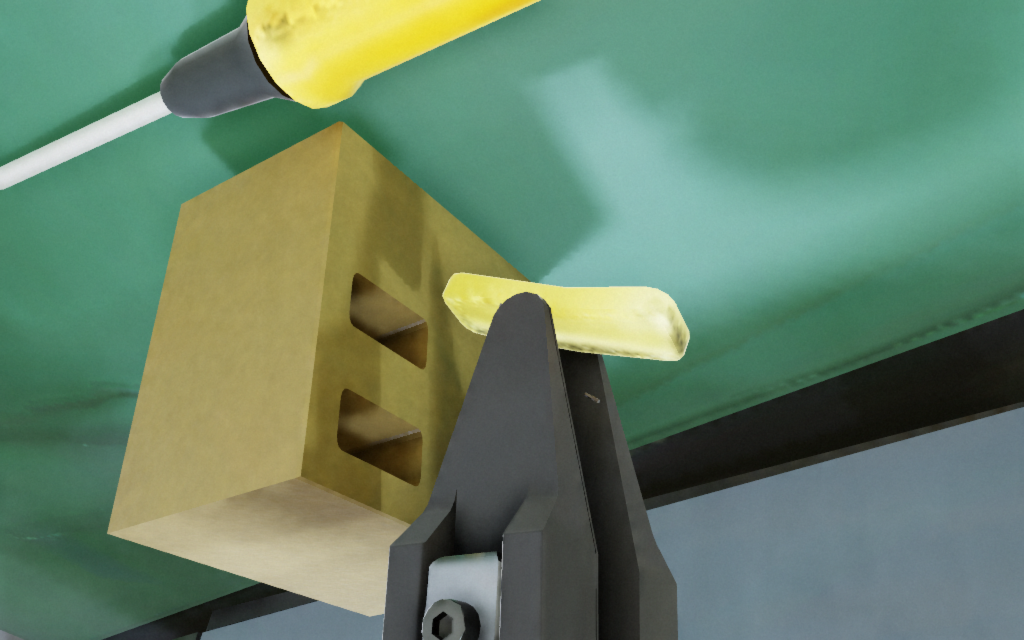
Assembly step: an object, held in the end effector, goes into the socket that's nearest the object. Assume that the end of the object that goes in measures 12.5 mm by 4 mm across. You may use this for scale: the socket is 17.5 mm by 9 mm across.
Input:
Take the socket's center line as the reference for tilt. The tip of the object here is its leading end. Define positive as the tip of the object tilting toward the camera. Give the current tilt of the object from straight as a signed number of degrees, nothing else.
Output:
-9
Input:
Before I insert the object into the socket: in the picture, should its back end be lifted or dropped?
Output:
Lifted
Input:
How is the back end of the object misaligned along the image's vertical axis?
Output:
Tilted down
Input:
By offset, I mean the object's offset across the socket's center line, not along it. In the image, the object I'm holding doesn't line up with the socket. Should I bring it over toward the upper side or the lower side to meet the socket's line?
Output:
upper
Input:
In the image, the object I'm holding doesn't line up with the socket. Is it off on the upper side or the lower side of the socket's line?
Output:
lower
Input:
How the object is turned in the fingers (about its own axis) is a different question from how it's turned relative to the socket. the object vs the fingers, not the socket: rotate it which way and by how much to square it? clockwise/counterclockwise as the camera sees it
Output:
counterclockwise, 11°
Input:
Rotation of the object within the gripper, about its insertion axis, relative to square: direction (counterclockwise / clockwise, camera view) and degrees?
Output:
clockwise, 11°
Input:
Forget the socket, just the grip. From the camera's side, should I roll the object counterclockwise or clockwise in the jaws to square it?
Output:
counterclockwise
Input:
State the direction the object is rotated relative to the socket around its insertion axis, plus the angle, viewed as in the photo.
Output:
clockwise, 6°
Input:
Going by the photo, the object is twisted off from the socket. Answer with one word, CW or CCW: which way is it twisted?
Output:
CW
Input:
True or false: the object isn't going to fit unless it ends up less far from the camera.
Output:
True
